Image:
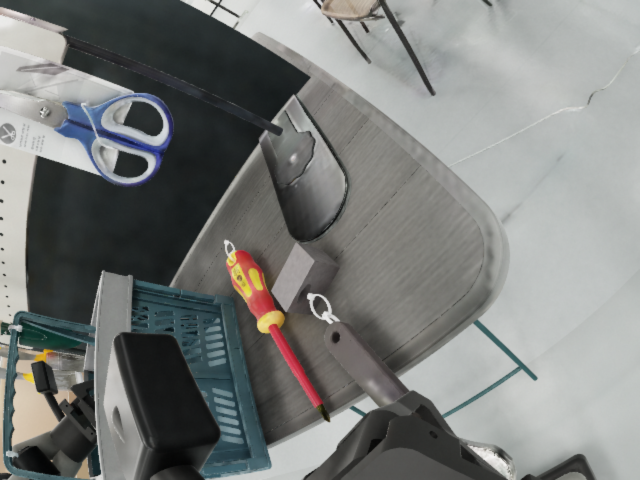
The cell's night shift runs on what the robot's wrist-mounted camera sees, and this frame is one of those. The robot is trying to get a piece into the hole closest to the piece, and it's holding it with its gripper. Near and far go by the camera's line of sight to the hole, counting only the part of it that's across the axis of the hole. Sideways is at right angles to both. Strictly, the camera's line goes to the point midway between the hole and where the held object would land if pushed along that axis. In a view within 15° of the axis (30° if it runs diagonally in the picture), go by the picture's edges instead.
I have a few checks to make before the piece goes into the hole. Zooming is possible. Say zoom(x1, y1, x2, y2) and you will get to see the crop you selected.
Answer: zoom(280, 260, 380, 360)
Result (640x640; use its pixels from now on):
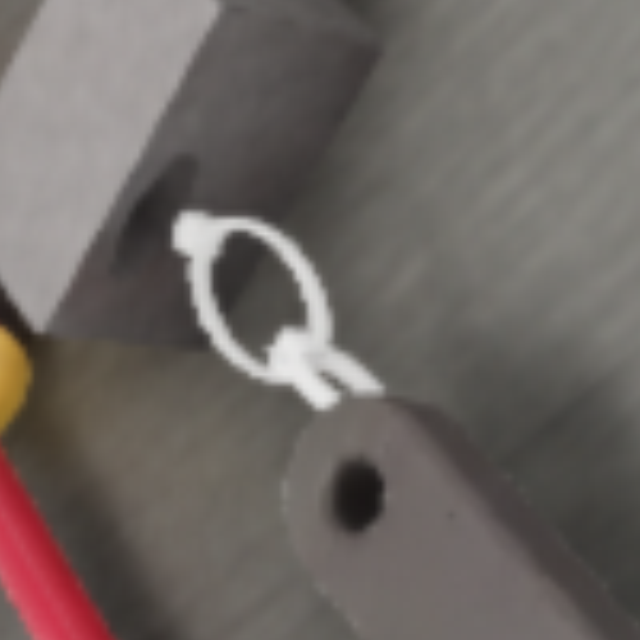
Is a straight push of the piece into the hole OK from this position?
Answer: Not yet. Move the piece 3 mm left and 2 mm closer to the camera. Then slide it straight in.
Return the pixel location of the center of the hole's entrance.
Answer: (154, 218)
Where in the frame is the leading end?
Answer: (185, 217)
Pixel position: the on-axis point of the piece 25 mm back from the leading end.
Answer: (297, 344)
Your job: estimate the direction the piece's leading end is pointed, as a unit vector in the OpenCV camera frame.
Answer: [-0.51, -0.44, 0.74]
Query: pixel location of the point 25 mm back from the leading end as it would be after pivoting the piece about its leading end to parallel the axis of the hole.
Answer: (295, 347)
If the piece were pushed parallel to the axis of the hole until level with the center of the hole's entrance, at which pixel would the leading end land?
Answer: (179, 211)
